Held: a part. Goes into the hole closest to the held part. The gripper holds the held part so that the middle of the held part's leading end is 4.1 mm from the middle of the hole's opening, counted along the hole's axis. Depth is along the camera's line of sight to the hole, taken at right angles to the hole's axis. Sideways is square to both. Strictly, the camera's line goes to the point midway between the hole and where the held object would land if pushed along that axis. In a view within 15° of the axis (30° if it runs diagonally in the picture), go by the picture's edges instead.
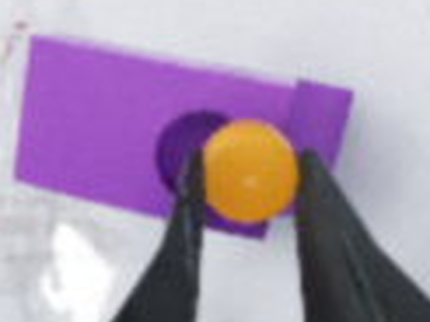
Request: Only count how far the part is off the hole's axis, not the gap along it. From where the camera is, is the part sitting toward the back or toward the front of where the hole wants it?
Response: front
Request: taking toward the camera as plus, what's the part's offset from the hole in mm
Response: +5.2 mm
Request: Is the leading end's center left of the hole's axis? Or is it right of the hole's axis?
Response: Right
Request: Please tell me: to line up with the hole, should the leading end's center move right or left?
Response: Left
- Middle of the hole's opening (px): (204, 159)
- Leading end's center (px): (247, 164)
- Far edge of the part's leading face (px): (226, 202)
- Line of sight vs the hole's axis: 17°
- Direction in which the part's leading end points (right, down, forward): [0.01, -0.12, 0.99]
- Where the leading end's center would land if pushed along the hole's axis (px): (249, 159)
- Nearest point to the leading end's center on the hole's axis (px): (201, 163)
